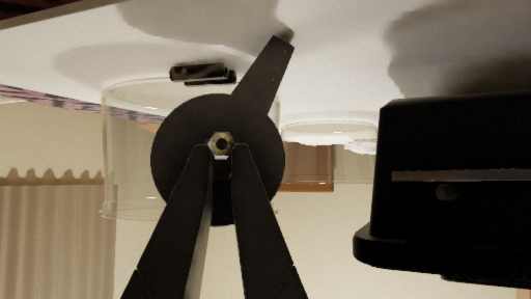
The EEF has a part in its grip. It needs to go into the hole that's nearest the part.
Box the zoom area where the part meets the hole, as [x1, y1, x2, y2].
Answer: [150, 110, 260, 220]
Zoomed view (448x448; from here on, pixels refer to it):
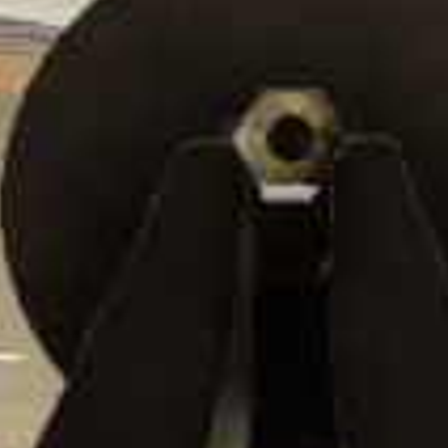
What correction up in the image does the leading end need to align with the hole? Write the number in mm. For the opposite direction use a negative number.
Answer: -2.6
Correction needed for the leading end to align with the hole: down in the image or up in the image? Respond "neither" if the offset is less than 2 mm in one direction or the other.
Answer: down
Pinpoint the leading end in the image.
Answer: (286,161)
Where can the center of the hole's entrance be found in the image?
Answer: (279,200)
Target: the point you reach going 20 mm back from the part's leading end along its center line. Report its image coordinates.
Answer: (290,141)
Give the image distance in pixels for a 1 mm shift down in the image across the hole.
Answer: 13.8
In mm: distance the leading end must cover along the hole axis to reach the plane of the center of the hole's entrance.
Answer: Can't tell exactly from nearly end-on: roughly 0 to 6 mm. A look from the side would help.
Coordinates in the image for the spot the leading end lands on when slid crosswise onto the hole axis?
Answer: (280,197)
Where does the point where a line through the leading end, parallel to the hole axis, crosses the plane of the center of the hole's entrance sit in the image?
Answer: (285,165)
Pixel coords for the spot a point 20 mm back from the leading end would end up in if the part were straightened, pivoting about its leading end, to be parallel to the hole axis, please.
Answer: (289,137)
